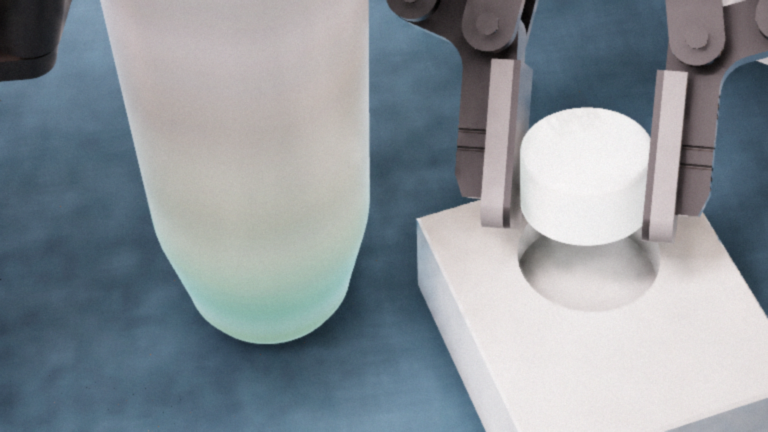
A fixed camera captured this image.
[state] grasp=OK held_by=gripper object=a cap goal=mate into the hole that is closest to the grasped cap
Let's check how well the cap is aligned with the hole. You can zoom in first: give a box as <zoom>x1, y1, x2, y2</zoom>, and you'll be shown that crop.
<zoom>410, 30, 710, 330</zoom>
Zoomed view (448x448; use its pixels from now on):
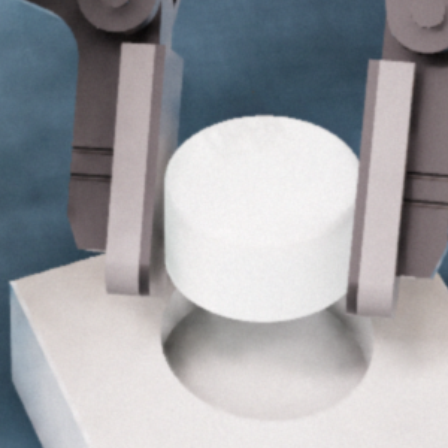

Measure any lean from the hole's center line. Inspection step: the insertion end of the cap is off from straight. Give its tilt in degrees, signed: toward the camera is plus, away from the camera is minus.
8°

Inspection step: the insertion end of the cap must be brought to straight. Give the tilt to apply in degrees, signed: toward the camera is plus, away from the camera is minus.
-8°

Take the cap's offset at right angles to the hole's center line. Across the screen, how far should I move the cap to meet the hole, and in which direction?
2 mm to the right

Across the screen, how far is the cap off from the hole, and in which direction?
2 mm to the left

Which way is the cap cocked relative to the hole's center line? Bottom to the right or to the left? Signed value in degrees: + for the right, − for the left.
4

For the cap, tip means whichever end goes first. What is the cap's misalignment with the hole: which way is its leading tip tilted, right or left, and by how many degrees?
Right, 4 degrees

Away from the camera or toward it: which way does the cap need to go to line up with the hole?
toward

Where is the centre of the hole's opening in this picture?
(267, 334)

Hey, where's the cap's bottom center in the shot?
(263, 255)

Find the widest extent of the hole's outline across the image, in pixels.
214 px

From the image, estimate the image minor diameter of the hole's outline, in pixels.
167 px

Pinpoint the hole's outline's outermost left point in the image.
(160, 324)

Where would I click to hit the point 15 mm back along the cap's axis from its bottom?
(263, 181)

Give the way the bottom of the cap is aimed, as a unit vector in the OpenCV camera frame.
[0.07, 0.74, 0.67]

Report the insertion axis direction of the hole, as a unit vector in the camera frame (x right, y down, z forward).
[0.03, 0.63, 0.78]

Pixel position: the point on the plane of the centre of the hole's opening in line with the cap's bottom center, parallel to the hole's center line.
(258, 304)

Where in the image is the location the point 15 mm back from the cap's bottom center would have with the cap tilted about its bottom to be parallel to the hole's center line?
(269, 192)

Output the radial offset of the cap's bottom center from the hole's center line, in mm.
6 mm
